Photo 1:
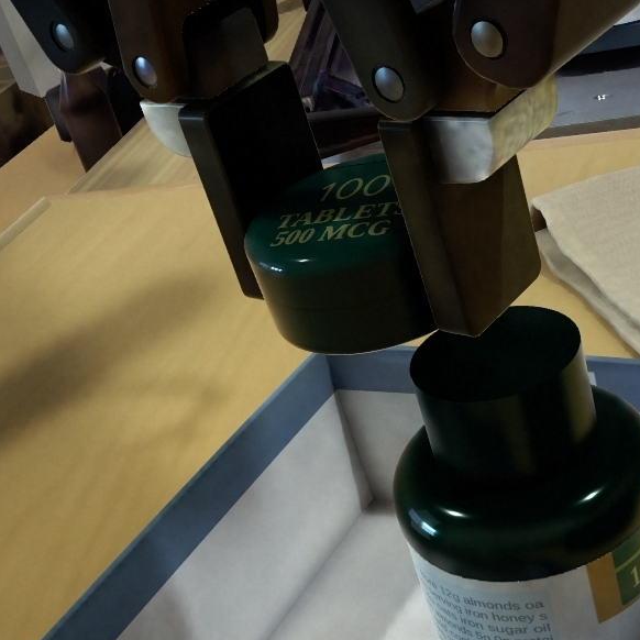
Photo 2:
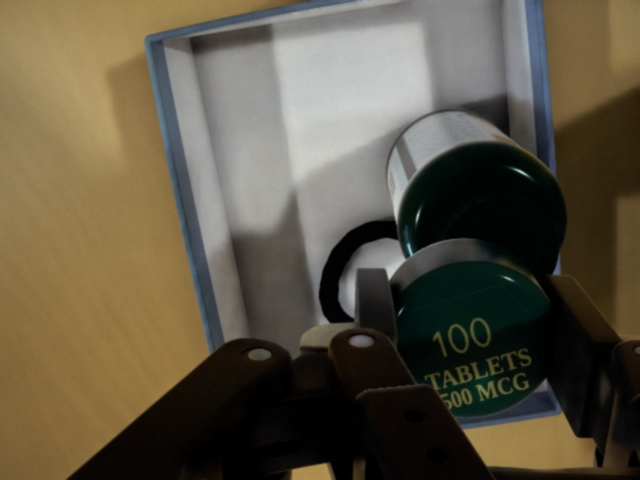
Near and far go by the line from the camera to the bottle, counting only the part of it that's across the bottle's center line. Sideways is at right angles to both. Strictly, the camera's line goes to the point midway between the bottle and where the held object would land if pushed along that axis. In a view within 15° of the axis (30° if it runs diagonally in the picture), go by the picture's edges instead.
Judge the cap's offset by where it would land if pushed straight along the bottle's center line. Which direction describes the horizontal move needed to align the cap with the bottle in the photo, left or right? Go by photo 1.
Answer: Right
